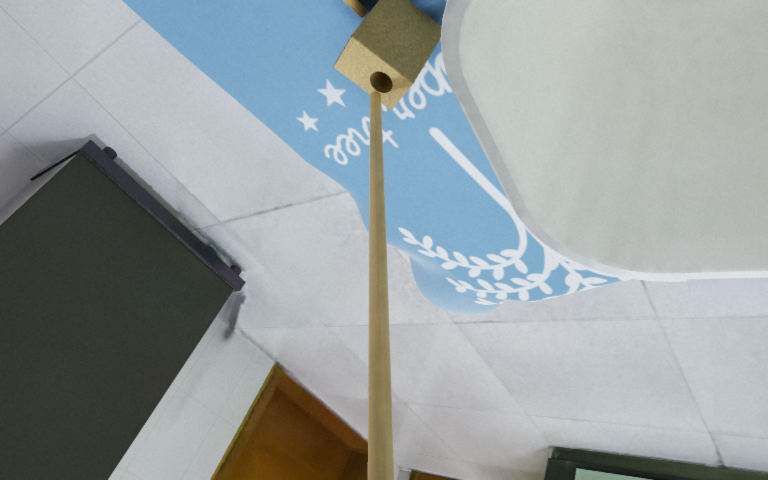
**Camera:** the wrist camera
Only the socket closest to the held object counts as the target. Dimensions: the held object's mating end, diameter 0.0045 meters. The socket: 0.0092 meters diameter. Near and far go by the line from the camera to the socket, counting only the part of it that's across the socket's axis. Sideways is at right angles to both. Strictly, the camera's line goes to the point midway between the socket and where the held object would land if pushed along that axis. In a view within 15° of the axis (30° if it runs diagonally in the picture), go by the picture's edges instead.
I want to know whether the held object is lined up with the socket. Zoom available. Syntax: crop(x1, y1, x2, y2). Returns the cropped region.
crop(310, 50, 410, 150)
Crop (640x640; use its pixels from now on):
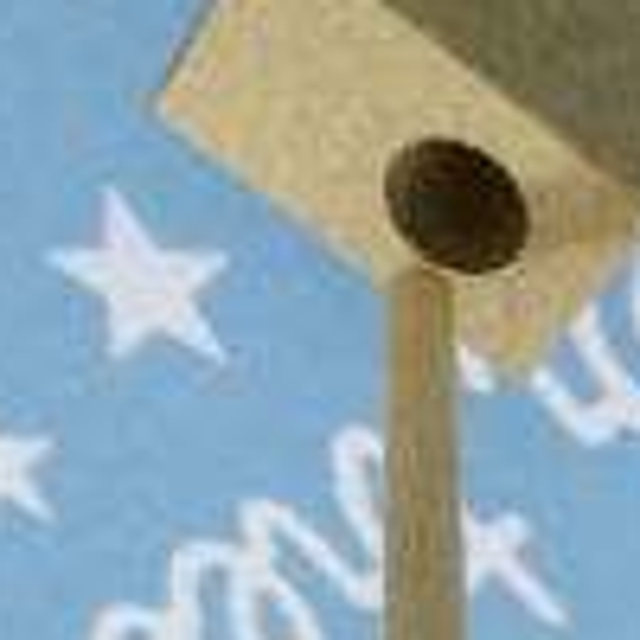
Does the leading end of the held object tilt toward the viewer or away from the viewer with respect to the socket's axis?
away
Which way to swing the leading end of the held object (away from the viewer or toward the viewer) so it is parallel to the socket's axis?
toward
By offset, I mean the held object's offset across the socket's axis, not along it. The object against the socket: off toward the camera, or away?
away
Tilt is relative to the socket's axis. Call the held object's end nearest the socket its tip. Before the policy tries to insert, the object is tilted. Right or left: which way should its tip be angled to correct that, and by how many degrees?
Right, 20 degrees
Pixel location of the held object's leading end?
x=419, y=289
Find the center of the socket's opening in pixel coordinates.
x=455, y=207
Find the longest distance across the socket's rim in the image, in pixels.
160 px
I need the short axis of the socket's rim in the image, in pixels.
121 px
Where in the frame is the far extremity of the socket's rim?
x=422, y=257
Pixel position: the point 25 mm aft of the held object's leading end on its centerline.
x=423, y=569
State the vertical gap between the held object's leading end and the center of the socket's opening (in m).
0.0045 m
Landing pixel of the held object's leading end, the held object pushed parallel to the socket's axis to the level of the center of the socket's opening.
x=448, y=245
